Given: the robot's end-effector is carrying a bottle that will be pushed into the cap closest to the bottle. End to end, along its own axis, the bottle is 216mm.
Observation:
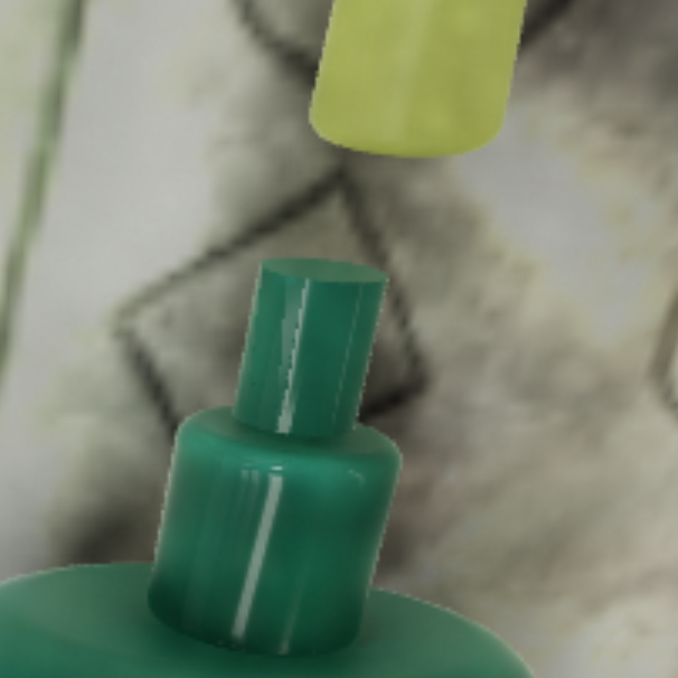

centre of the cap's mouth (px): (401, 134)
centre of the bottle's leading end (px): (323, 269)
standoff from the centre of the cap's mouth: 0.0088 m
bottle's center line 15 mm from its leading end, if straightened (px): (284, 476)
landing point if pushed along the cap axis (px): (350, 129)
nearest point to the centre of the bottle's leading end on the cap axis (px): (372, 274)
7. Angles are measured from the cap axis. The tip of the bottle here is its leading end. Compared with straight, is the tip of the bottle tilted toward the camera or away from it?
The tip is tilted 9° away from the camera.
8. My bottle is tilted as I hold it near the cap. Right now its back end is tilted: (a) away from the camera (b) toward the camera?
b
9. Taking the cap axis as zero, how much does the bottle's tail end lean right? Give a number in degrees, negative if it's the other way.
-1
